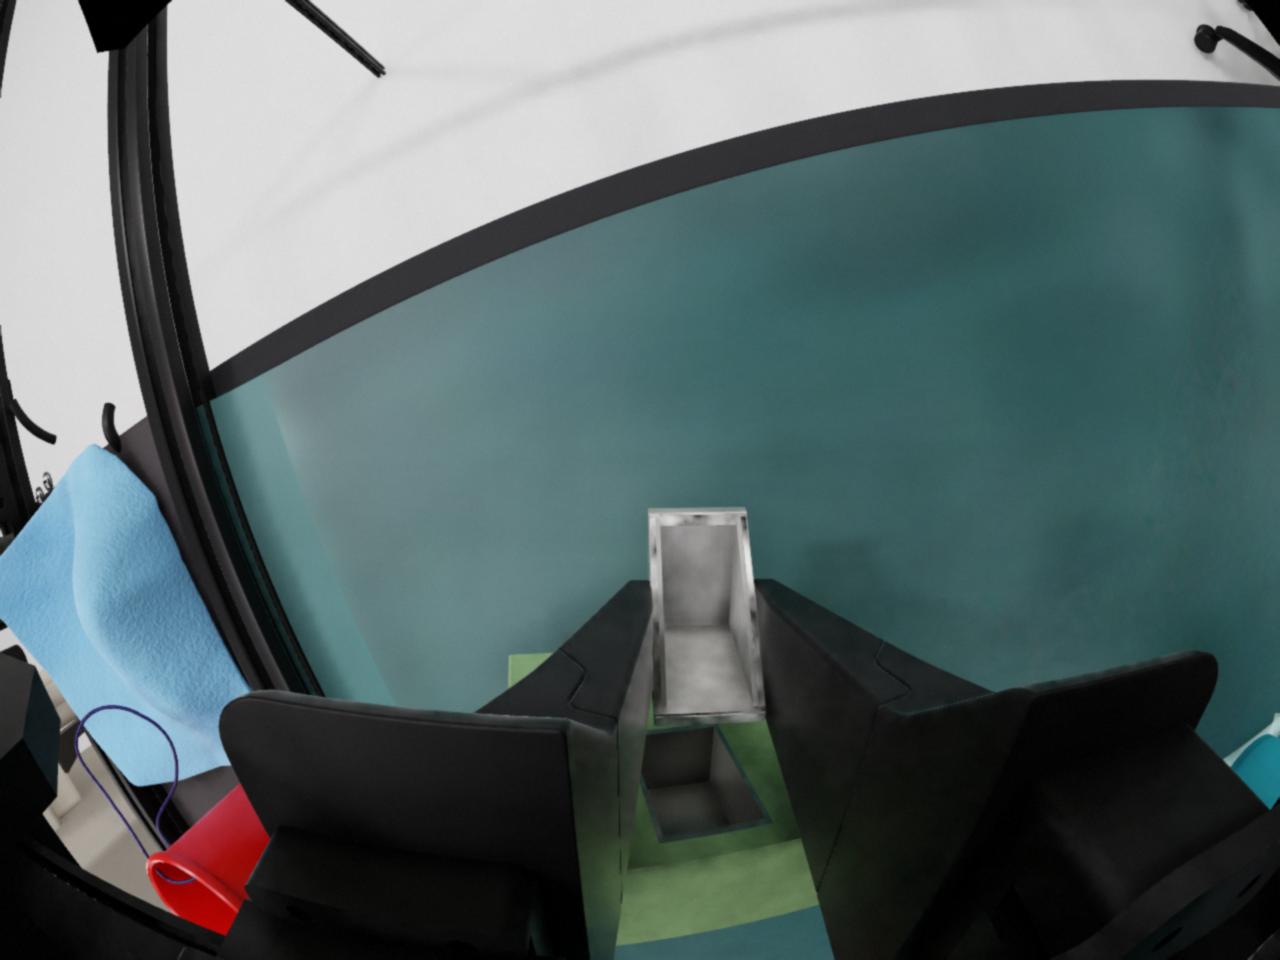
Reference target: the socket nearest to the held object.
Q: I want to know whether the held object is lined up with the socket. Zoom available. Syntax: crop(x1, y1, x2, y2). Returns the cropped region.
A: crop(380, 470, 870, 960)
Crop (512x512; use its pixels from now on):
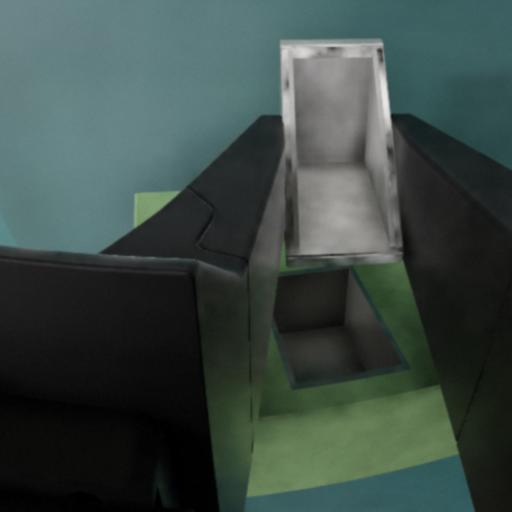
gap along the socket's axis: 23.2 mm

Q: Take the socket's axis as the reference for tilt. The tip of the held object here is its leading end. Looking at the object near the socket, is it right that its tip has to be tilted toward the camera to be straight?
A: Yes

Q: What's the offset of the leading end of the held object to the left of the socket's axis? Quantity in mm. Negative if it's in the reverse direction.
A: -0.4

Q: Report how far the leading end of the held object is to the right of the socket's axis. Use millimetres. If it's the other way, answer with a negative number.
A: 0.4
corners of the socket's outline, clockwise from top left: (261, 278), (349, 268), (402, 363), (295, 382)
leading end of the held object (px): (334, 212)
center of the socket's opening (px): (325, 319)

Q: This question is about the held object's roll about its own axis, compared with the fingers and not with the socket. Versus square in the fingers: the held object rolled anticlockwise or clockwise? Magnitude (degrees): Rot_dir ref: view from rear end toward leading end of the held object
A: 1 degree anticlockwise
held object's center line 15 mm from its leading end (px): (338, 139)
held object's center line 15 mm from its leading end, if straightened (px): (338, 135)
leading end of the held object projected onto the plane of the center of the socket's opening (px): (328, 312)
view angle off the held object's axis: 55 degrees

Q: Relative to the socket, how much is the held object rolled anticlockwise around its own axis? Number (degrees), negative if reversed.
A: -10

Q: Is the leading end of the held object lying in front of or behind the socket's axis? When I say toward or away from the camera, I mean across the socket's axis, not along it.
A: behind

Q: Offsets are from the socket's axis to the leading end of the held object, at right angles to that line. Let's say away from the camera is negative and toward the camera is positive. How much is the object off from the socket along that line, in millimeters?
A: -2.2 mm
